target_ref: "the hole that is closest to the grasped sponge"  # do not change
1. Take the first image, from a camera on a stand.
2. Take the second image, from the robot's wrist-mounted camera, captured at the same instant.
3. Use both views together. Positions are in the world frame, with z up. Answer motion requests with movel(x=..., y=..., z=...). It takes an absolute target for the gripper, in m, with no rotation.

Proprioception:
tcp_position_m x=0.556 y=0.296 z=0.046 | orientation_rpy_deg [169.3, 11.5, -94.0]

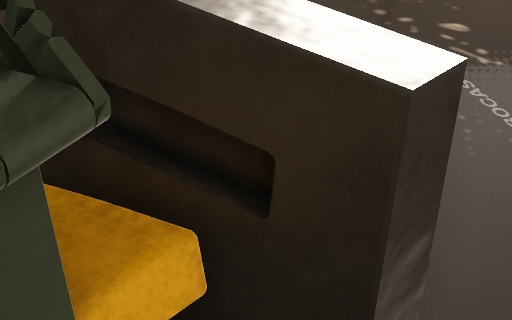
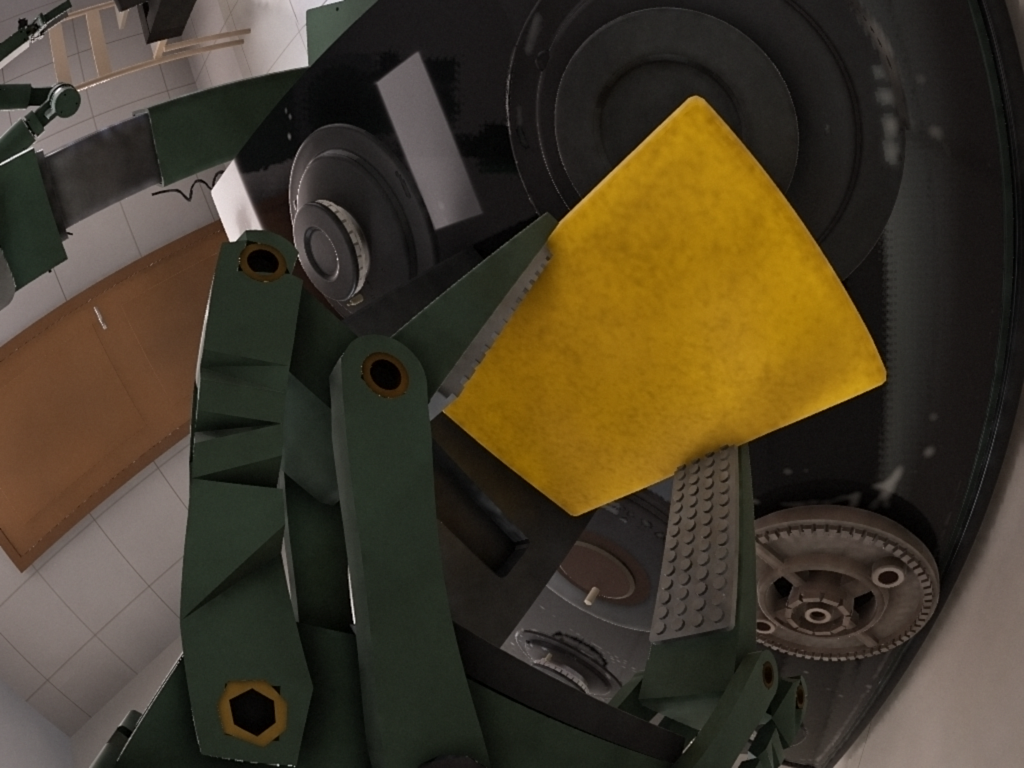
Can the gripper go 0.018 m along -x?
movel(x=0.538, y=0.296, z=0.046)
